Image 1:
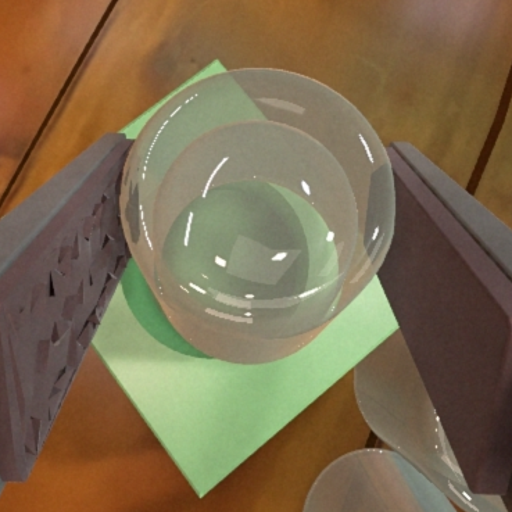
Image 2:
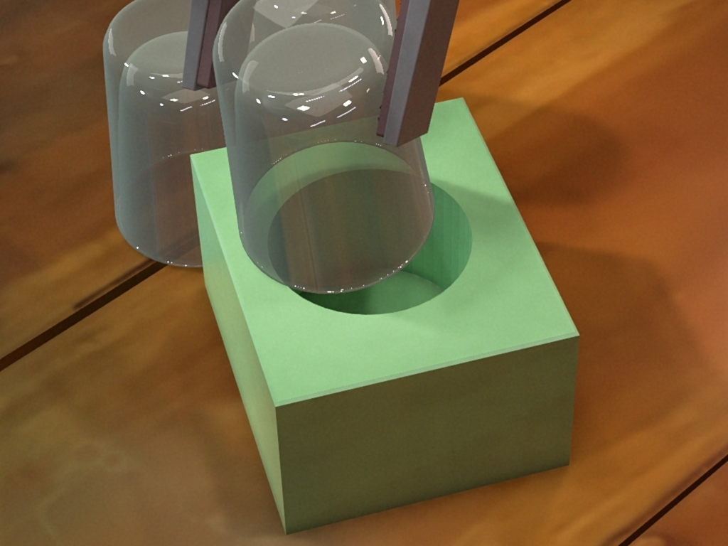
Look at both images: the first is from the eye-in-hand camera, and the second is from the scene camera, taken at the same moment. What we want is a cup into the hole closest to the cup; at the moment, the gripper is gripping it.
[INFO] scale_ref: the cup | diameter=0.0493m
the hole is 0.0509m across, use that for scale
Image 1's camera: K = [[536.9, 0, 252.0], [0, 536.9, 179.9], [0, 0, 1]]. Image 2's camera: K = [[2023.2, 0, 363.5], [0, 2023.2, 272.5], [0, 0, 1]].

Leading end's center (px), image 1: (249, 264)
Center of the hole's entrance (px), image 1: (214, 259)
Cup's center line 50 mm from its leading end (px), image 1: (256, 211)
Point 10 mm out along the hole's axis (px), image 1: (211, 258)
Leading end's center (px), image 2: (336, 215)
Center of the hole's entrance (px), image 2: (369, 239)
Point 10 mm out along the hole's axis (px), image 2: (369, 210)
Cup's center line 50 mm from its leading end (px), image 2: (311, 82)
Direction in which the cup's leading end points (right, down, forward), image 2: [0.10, 0.59, 0.80]
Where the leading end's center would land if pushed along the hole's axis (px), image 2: (336, 225)
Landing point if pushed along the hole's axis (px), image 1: (249, 265)
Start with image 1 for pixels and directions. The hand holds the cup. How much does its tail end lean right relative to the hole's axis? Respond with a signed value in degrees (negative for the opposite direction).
+1.4
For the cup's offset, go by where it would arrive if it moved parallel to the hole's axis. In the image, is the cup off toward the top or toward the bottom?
Bottom
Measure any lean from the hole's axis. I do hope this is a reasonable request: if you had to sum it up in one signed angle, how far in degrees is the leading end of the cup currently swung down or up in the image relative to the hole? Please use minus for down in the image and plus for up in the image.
-8.6°
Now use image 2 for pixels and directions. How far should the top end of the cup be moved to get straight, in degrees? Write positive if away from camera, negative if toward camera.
+7.3°
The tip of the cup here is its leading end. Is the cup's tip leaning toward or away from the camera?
It's leaning away from the camera.
